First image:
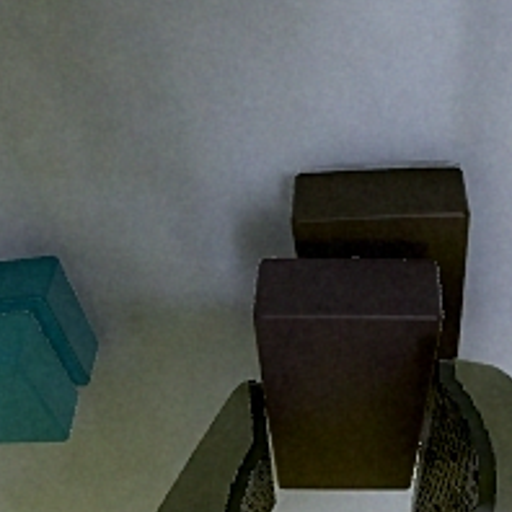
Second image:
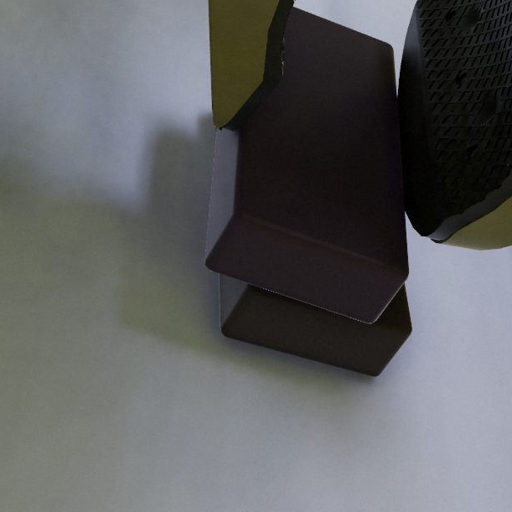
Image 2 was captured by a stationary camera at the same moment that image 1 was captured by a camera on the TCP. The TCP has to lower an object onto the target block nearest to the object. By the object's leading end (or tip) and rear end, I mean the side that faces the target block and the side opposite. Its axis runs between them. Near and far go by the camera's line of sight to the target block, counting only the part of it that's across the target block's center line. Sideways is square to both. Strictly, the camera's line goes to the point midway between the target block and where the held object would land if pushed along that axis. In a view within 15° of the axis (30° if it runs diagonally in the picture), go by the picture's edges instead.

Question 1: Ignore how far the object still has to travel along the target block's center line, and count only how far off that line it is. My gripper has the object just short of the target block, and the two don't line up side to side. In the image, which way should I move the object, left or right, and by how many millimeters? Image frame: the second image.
Right, 5 mm
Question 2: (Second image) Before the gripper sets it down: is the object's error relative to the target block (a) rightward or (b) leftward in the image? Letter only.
b
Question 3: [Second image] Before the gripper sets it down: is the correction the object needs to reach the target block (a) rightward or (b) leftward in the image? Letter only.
a
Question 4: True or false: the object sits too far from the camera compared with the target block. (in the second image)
False
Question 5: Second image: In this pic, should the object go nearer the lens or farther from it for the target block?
Farther
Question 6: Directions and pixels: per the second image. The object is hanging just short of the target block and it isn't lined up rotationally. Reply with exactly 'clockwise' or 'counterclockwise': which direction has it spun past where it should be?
clockwise
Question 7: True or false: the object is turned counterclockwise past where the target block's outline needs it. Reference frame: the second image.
False
